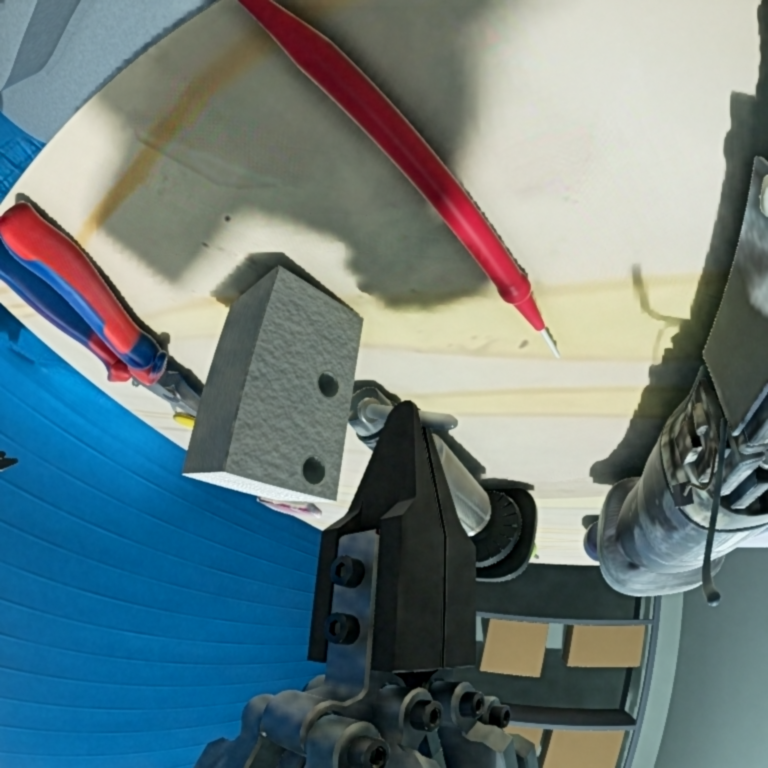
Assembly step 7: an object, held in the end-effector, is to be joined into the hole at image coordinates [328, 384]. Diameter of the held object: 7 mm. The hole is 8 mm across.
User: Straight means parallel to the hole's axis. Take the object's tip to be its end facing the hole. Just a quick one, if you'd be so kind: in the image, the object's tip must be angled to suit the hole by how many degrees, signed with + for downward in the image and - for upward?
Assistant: +13°
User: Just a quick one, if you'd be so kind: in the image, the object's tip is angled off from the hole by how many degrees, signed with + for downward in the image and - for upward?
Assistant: -13°
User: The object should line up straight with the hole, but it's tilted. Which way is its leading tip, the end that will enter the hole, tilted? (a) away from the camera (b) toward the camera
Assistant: a
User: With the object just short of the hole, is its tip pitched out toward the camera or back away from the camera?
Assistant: Back away from the camera
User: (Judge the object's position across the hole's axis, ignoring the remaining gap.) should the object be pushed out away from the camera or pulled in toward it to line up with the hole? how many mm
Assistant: pushed out away from the camera, 3 mm
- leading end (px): (365, 409)
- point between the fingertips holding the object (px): (406, 398)
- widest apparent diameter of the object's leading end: 25 px
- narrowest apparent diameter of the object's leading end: 19 px
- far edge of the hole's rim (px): (338, 382)
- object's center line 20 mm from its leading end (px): (416, 417)
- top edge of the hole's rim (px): (325, 371)
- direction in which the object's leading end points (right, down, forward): [-0.65, -0.04, 0.76]
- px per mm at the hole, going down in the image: 3.2
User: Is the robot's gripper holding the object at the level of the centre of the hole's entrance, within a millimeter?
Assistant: no
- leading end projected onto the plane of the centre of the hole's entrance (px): (330, 418)
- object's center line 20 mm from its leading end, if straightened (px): (422, 396)
